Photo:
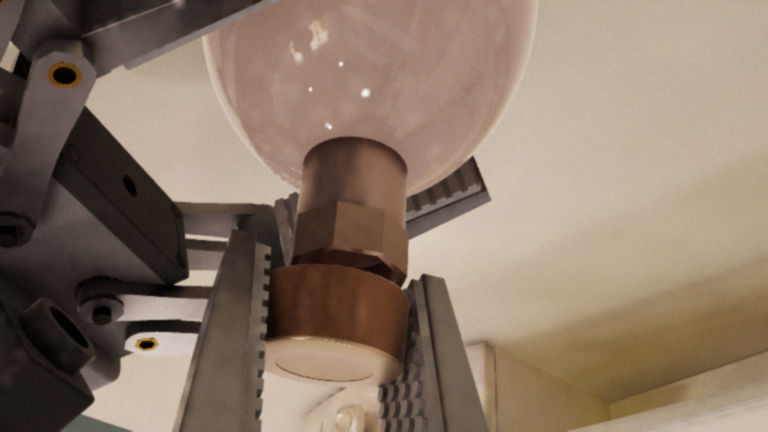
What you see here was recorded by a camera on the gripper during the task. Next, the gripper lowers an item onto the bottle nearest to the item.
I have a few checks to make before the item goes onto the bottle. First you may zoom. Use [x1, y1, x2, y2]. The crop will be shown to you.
[180, 150, 460, 430]
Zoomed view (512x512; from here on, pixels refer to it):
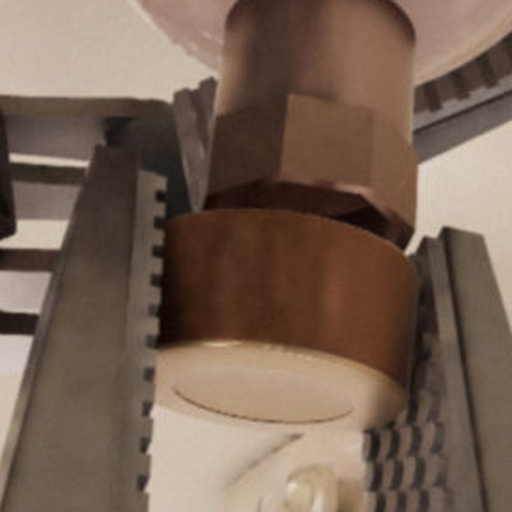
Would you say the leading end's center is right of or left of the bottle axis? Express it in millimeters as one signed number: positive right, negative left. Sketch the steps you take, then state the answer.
Leading end at [281, 262], bottle at [301, 235]
Gap along the axis ≈ 3.4 mm
Pushed straight on, it lands at [283, 234]
Its miss has a component of 18.3 px left
Scale that way ≈ 9.47 px/mm
Offset = 18.3 / 9.47 = 1.9 mm
Answer: -1.9
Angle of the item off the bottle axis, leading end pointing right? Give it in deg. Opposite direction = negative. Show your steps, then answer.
Leading end at [281, 262]
10 mm back along its center line: [269, 353]
If it were straight, that would be at [273, 347]
The difference has a component of 3.4 px left
At about 9.88 px/mm, that's 3.4 / 9.88 = 0.3 mm
Its back end leans asin(0.3 / 10) = 2° that way, so its leading end points right
Answer: +2
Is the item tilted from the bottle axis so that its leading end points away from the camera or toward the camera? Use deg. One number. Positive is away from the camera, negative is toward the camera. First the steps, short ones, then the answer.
If it were straight, the item would be seen about 60° from end-on
It's seen about 69° from end-on
Its back end leans 69 - 60 = 9° away from the camera, so its leading end points toward the camera
Answer: -9
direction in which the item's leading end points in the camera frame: [0.10, -0.89, 0.44]
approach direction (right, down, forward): [0.05, -0.81, 0.58]
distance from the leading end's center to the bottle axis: 1.9 mm
